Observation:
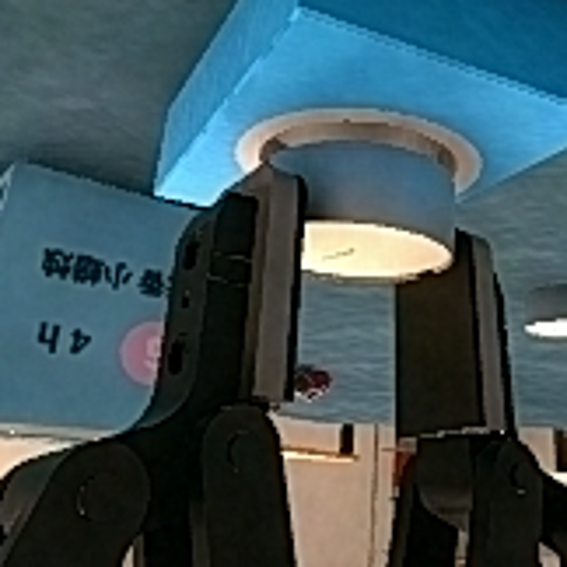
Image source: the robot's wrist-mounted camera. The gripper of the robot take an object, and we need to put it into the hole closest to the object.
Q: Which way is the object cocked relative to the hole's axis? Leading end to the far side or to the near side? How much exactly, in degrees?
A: 0°

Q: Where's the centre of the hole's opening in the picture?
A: (358,166)

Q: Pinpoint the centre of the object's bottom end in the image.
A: (357,181)

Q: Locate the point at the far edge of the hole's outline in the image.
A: (355,201)

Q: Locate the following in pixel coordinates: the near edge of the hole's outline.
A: (361,121)

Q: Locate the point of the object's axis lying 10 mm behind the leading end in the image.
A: (353,230)

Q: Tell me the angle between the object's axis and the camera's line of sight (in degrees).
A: 68

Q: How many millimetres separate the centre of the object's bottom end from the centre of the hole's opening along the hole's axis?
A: 4.1 mm

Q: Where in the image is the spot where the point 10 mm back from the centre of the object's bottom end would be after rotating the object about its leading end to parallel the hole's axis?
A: (354,230)

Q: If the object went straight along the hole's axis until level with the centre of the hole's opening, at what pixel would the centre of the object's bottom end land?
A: (358,162)

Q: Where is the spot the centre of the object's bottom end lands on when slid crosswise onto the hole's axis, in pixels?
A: (356,185)
